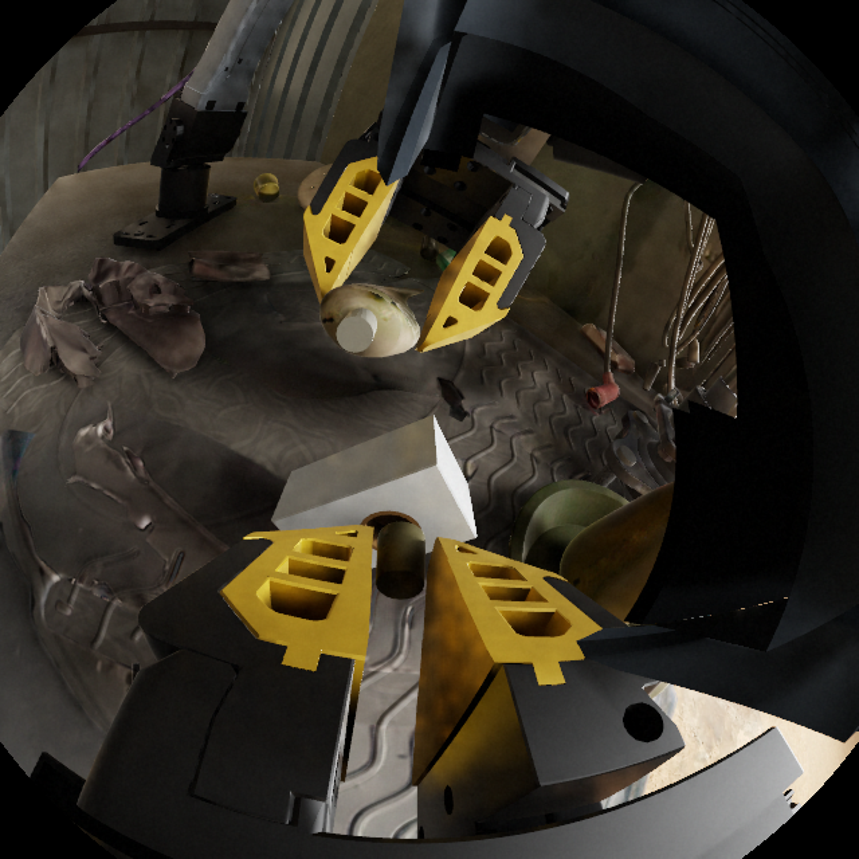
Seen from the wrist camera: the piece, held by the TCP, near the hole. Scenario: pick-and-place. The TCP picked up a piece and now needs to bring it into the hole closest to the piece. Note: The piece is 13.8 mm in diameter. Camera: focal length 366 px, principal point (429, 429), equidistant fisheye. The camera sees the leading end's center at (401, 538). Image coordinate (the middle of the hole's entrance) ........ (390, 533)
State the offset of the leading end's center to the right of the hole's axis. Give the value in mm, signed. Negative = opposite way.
3.4

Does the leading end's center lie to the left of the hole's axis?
no

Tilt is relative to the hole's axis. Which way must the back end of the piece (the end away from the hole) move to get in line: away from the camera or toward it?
Away from the camera

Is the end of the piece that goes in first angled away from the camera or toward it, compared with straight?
away

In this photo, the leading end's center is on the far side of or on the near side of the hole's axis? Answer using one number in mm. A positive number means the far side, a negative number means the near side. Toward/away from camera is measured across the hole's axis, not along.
-3.9

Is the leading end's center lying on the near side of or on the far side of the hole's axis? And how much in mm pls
near side, 3.9 mm

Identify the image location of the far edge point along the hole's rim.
(389, 550)

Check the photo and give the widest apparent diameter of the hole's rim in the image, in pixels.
53 px

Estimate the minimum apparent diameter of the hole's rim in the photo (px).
35 px

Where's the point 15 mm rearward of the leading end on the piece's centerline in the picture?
(400, 577)

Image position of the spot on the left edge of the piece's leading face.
(377, 537)

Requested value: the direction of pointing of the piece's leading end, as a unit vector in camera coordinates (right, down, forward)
[-0.04, -0.44, 0.90]

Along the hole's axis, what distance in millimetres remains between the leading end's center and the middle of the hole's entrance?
5.4 mm

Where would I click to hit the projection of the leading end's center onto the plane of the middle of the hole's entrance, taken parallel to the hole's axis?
(402, 525)
